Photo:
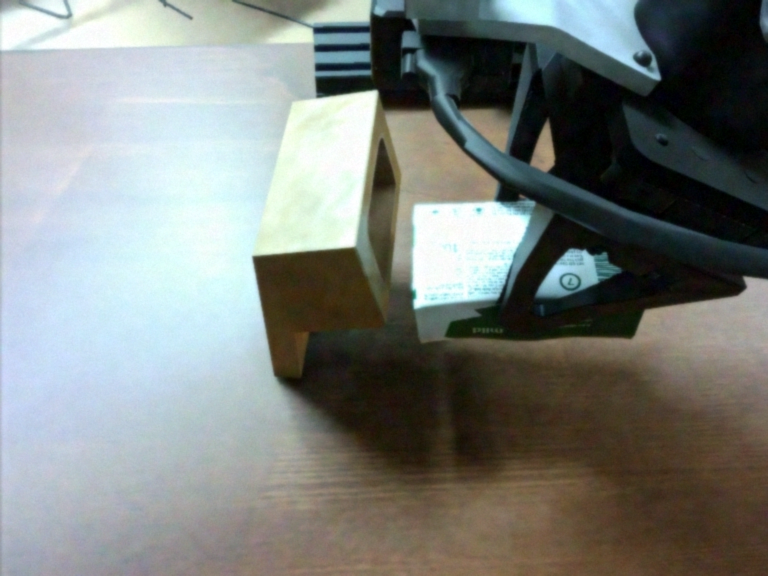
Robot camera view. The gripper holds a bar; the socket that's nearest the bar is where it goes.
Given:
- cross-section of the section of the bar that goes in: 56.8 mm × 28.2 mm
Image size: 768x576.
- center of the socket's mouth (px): [382, 204]
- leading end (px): [413, 268]
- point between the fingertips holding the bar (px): [511, 272]
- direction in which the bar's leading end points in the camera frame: [-1.00, 0.02, 0.08]
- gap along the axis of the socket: 10 mm
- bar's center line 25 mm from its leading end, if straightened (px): [475, 264]
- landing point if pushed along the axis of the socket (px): [388, 270]
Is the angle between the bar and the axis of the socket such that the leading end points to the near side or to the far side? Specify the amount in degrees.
9 degrees to the near side
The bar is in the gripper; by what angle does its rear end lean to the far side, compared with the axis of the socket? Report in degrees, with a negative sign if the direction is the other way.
9
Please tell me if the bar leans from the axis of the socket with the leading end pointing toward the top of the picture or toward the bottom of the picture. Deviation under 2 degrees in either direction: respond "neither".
up
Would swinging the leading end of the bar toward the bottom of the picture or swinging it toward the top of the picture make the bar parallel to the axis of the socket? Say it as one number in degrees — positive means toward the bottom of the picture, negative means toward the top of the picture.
4
